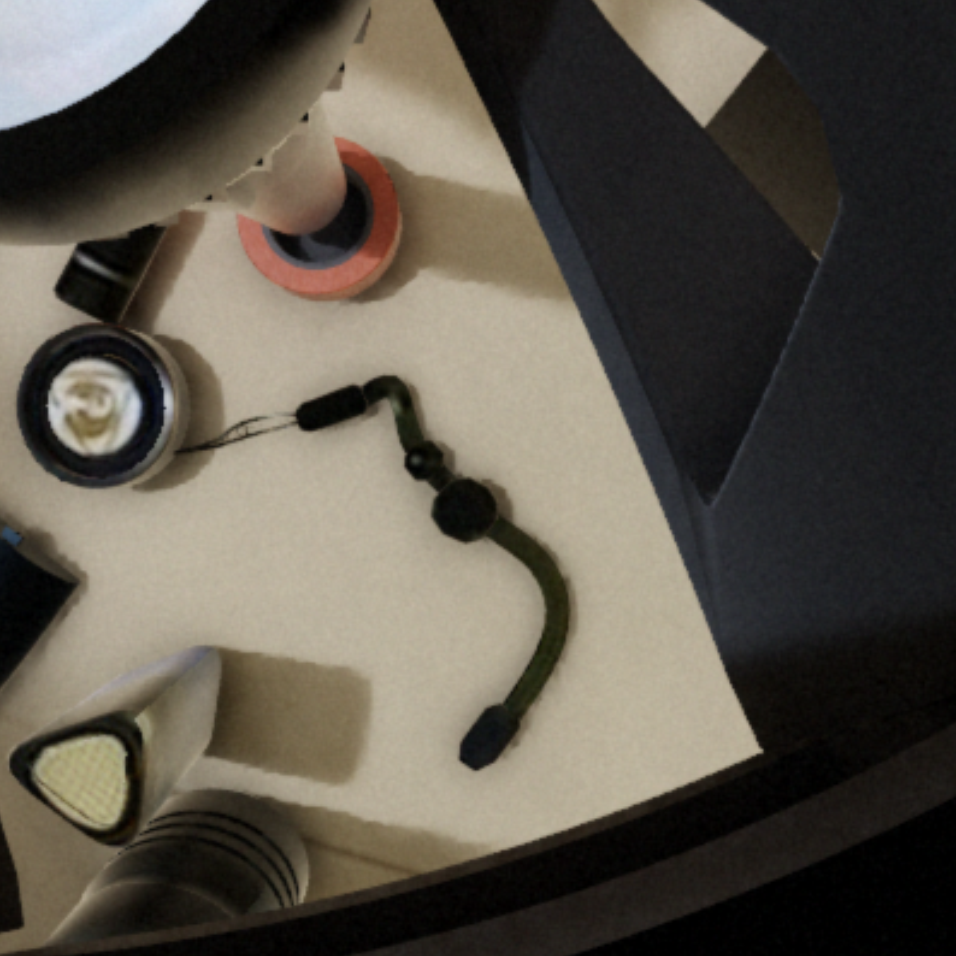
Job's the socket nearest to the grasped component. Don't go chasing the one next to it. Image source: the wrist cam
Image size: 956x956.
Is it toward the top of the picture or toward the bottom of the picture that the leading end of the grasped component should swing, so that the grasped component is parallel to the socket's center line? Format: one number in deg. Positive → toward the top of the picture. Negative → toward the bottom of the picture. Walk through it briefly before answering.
Leading end at [297, 186]
50 mm back along its center line: [282, 168]
If it were straight, that would be at [268, 139]
The difference has a component of 29.3 px toward the bottom of the picture
At about 4.07 px/mm, that's 29.3 / 4.07 = 7.2 mm
Its back end leans asin(7.2 / 50) = 8° that way, so its leading end points toward the top of the picture
Final answer: -8
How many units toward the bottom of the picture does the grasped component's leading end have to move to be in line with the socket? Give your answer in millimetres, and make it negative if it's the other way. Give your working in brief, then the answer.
Leading end at [297, 186], socket at [316, 213]
Gap along the axis ≈ 4.7 mm
Pushed straight in, it lands at [300, 190]
Its miss has a component of 23.5 px toward the top of the picture
Scale that way ≈ 3.4 px/mm
Offset = 23.5 / 3.4 = 6.9 mm
Final answer: +6.9
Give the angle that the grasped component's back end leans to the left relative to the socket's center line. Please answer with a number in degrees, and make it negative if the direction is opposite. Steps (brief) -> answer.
Leading end at [297, 186]
50 mm back along its center line: [282, 168]
If it were straight, that would be at [268, 139]
The difference has a component of 13.2 px to the right
At about 4.17 px/mm, that's 13.2 / 4.17 = 3.2 mm
Its back end leans asin(3.2 / 50) = 4° that way, so its leading end points to the left
Final answer: -4
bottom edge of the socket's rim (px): [317, 262]
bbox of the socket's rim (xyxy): [267, 164, 366, 262]
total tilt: 9 degrees
